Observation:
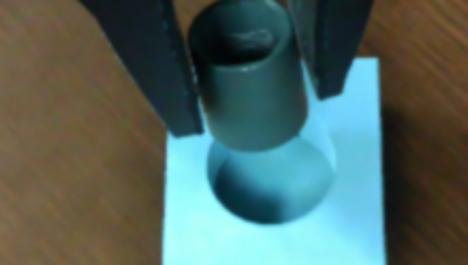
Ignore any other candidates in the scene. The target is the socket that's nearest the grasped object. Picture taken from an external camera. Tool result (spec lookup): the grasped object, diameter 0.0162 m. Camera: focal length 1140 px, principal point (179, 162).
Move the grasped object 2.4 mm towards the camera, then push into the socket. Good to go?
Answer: No. Swing the grasped object's rear end 15° towards the camera, pivoting on its bottom. Then make that move, and guide it straight in.
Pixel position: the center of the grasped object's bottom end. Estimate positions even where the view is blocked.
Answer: (257, 114)
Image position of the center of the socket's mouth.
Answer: (270, 163)
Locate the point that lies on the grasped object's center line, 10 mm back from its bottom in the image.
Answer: (248, 71)
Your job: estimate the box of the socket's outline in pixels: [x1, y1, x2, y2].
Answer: [206, 105, 335, 224]
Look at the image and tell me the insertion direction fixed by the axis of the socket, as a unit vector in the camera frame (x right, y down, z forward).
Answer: [0.14, 0.40, 0.91]
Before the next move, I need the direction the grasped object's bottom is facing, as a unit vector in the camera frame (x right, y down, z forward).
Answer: [0.18, 0.62, 0.77]
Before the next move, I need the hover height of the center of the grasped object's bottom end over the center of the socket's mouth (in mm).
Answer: 14.1
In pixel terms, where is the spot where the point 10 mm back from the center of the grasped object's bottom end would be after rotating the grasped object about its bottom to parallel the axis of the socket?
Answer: (252, 85)
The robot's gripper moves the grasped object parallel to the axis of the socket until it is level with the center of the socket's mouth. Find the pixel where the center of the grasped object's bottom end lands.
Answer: (264, 151)
